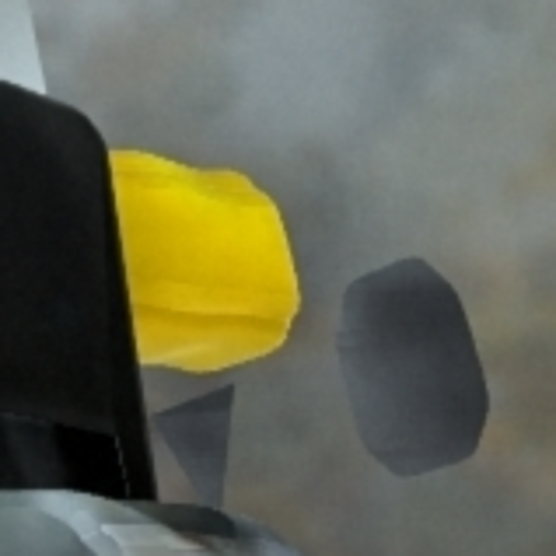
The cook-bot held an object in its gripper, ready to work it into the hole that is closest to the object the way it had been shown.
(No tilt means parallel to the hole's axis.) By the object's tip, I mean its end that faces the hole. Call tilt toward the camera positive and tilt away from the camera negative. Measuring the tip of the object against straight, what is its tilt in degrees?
-15°

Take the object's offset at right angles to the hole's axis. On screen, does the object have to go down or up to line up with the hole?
Down

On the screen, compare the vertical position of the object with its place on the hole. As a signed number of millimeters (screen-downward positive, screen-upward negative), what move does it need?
+7.4 mm

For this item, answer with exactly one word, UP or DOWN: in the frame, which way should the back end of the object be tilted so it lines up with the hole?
DOWN

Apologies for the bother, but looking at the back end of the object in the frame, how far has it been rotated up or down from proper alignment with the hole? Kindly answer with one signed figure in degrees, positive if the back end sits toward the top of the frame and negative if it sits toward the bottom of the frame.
+5°

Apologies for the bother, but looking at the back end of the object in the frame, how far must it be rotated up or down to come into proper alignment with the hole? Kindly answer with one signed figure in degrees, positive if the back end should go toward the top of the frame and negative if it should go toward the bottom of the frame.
-5°
